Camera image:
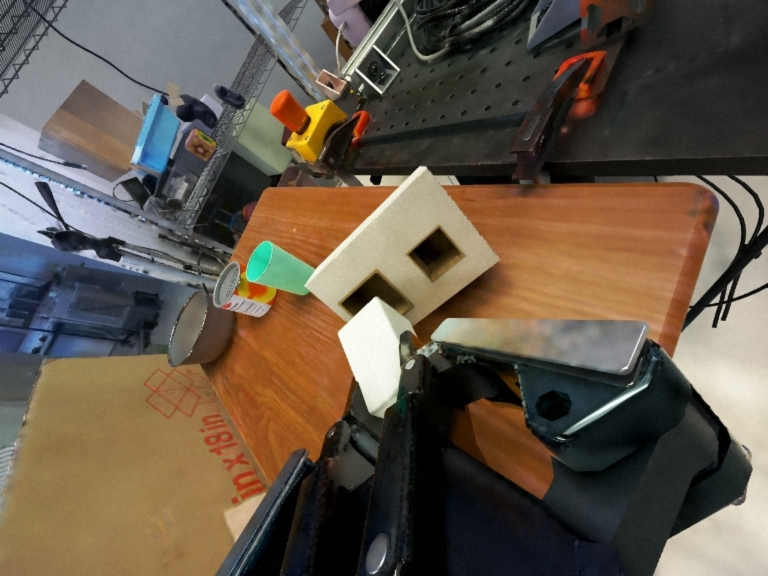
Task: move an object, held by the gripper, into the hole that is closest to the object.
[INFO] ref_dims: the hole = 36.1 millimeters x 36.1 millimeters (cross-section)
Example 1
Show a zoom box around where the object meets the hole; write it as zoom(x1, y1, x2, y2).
zoom(300, 230, 470, 400)
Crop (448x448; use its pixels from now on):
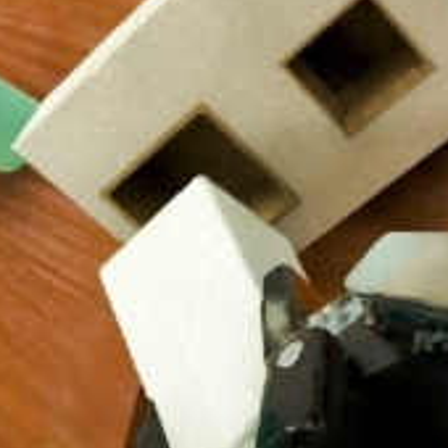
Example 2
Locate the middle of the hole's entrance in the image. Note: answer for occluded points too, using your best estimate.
(200, 197)
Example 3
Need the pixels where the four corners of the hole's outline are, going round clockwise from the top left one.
(106, 195), (201, 110), (294, 200), (199, 276)
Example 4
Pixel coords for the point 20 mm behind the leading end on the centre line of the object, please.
(221, 310)
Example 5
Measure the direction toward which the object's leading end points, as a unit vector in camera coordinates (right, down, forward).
[-0.32, -0.54, 0.78]
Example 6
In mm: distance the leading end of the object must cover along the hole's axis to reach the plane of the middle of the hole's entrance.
19.8 mm
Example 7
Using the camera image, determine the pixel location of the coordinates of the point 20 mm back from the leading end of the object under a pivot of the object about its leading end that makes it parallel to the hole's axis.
(191, 302)
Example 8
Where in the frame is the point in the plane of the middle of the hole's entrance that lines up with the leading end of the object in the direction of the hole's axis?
(199, 212)
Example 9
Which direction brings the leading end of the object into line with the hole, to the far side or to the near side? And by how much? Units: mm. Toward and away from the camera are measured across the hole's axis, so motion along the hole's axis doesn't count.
near side, 4.5 mm
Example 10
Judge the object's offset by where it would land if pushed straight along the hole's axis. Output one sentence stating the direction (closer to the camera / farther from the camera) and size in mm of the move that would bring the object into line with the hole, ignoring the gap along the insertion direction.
Move it 4.5 mm closer to the camera.
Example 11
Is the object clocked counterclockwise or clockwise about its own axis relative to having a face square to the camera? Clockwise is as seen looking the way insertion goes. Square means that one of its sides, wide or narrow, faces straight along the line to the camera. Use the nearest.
counterclockwise
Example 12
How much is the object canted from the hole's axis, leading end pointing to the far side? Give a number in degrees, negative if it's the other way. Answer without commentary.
-8
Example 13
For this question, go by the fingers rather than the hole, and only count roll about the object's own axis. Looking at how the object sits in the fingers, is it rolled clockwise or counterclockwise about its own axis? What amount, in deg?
counterclockwise, 1°
